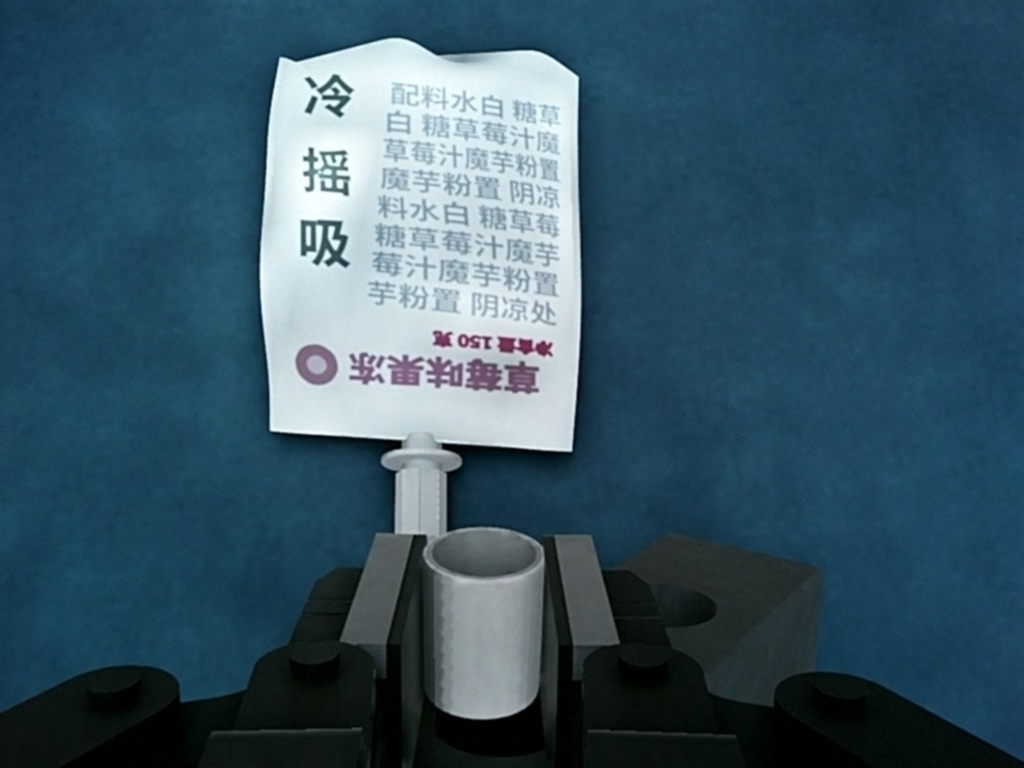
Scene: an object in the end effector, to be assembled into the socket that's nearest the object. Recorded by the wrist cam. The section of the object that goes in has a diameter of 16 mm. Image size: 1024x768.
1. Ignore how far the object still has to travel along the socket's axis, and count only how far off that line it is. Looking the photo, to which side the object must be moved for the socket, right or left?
Right
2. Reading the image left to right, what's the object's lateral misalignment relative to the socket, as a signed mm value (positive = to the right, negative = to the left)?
-2.6 mm
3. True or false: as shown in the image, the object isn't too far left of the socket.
False
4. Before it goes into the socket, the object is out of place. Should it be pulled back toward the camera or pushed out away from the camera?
Pushed out
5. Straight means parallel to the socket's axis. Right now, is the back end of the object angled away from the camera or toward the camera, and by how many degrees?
Toward the camera, 5.2 degrees
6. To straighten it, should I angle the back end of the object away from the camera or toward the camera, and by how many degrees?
Away from the camera, 5.2 degrees
